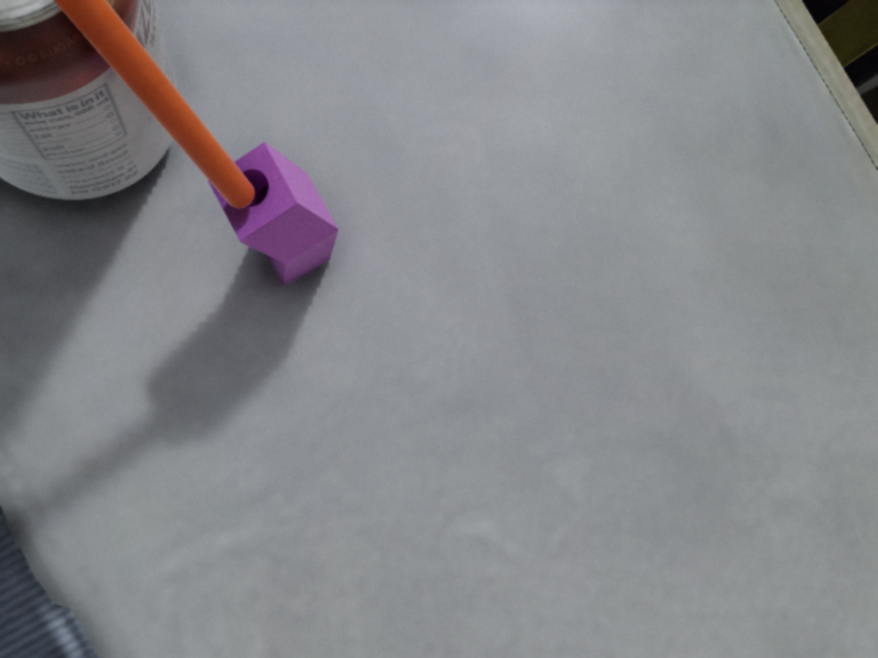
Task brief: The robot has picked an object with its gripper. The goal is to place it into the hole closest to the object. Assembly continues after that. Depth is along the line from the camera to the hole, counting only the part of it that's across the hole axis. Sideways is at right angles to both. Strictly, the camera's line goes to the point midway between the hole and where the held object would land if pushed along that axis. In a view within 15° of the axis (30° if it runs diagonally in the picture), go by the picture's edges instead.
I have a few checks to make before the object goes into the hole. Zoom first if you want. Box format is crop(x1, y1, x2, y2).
crop(180, 150, 300, 270)
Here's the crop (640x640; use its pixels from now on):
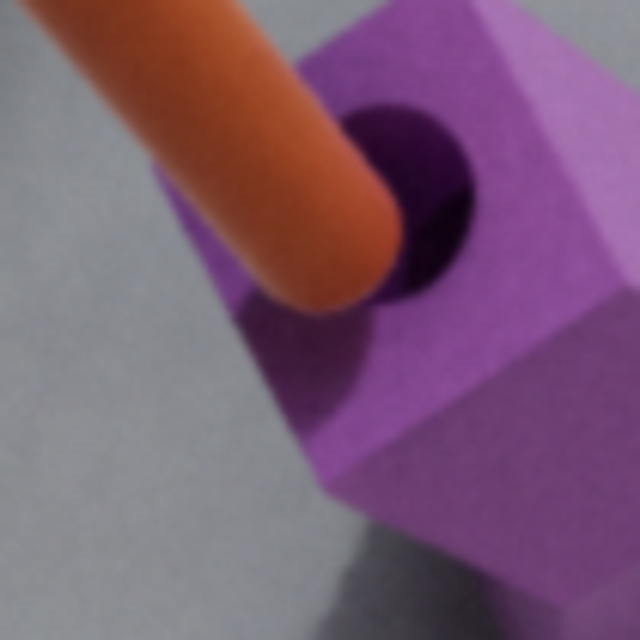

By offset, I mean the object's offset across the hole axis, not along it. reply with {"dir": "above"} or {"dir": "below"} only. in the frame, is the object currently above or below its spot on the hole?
{"dir": "below"}

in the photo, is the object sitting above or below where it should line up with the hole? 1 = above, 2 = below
2
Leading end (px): (330, 244)
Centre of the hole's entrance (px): (379, 205)
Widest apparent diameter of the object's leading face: 159 px
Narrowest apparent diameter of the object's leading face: 130 px
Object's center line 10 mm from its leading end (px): (251, 148)
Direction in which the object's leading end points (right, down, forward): [0.21, 0.35, 0.91]
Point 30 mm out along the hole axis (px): (103, 36)
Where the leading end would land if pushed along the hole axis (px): (361, 262)
